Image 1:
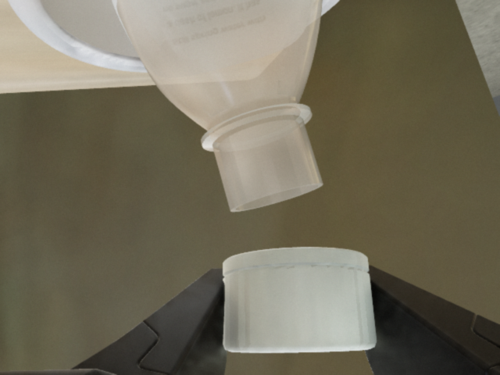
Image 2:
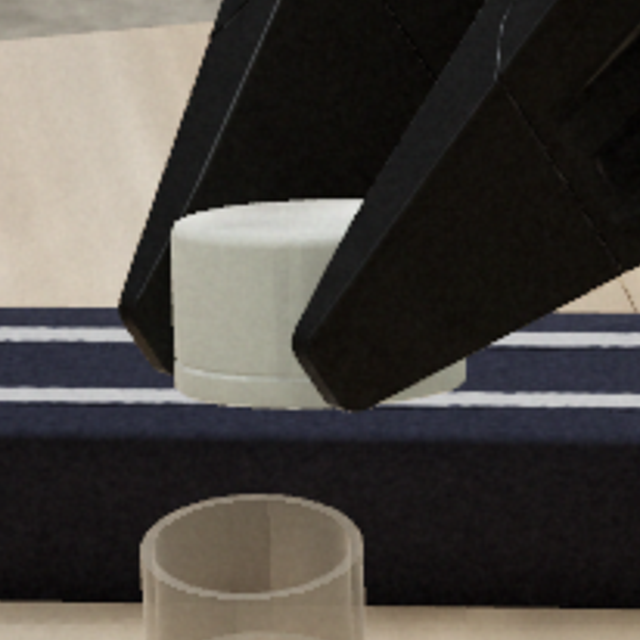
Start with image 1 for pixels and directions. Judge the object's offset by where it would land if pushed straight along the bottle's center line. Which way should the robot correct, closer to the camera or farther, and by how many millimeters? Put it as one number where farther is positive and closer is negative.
+11.1 mm
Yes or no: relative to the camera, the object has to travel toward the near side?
No
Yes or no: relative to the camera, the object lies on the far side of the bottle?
No
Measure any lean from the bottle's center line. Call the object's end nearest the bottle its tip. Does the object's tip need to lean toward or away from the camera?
It needs to lean toward the camera.
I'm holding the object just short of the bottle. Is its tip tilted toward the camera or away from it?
Away from the camera.
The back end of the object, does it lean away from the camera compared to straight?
No
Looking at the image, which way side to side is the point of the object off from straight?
Right
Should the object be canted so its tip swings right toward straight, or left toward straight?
Left
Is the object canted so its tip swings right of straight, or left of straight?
Right
